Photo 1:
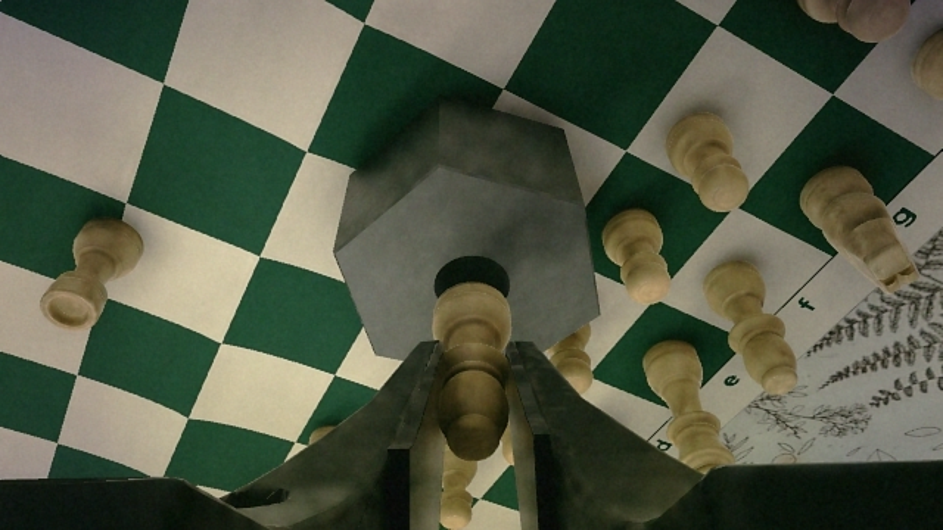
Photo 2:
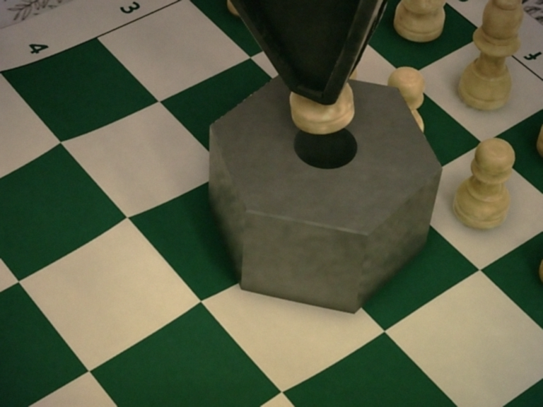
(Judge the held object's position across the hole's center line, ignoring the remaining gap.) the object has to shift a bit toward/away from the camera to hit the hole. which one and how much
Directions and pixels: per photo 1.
away, 1.7 mm

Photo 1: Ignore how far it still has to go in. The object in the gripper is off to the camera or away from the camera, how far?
To the camera, 1.7 mm.

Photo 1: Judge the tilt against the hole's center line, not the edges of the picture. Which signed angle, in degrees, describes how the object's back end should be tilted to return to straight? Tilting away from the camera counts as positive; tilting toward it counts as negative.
+9.6°

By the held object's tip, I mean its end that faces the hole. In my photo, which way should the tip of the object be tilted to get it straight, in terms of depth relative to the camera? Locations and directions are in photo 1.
Toward the camera

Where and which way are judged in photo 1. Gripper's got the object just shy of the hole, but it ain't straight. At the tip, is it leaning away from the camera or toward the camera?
Away
